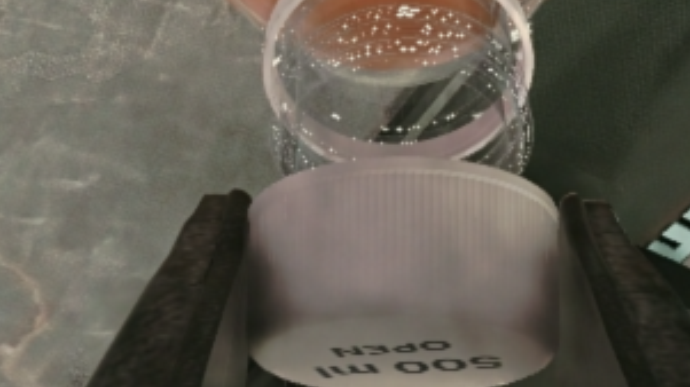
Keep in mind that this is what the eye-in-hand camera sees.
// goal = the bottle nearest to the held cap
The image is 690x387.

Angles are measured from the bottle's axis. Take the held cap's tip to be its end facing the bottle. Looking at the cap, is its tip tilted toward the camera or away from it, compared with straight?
toward
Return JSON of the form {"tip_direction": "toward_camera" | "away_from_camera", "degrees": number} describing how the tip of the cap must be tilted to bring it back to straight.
{"tip_direction": "away_from_camera", "degrees": 22}
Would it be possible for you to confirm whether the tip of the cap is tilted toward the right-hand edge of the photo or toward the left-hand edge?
It is tilted toward the right-hand edge.
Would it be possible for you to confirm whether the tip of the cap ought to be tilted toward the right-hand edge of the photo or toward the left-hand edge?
It ought to be tilted toward the left-hand edge.
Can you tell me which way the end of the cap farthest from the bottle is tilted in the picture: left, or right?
Left
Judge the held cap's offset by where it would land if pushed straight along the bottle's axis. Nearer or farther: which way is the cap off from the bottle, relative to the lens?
Farther
